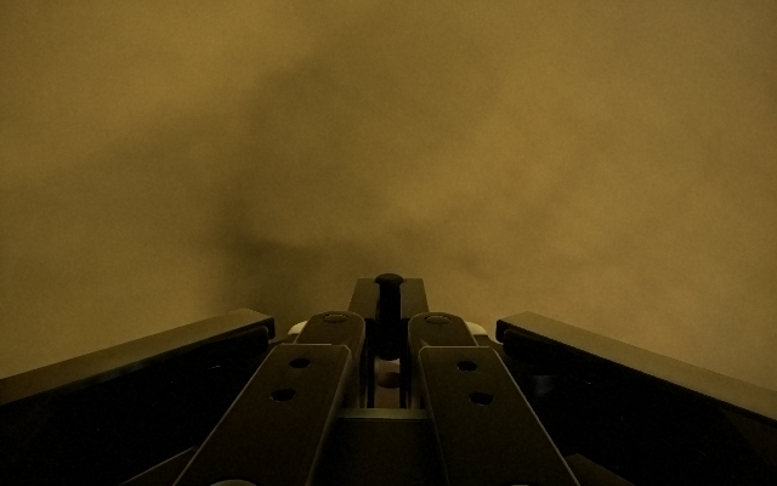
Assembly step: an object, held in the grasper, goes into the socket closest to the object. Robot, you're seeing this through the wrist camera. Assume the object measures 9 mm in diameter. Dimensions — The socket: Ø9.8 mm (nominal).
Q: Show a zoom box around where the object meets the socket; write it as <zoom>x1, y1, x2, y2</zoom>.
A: <zoom>280, 240, 480, 440</zoom>
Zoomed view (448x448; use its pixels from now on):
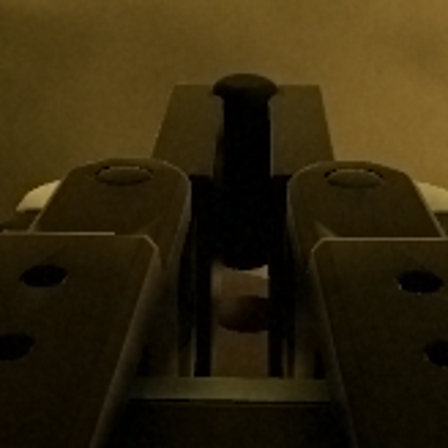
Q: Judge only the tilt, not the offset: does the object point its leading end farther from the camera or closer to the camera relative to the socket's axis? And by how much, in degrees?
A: Farther, 0.7°
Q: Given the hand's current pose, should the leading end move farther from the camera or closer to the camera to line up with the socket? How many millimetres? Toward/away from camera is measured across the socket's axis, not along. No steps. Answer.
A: Farther, 3.4 mm
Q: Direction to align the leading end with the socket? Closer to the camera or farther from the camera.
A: Farther
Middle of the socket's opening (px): [248, 313]
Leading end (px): [243, 259]
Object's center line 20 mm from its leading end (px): [245, 115]
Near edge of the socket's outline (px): [248, 332]
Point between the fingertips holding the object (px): [244, 163]
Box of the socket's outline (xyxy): [212, 295, 284, 332]
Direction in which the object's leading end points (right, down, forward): [-0.01, 0.97, 0.25]
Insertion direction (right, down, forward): [0.00, 0.97, 0.24]
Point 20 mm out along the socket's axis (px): [248, 176]
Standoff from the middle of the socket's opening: 9.8 mm
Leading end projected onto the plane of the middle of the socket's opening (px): [243, 326]
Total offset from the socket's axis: 3.5 mm
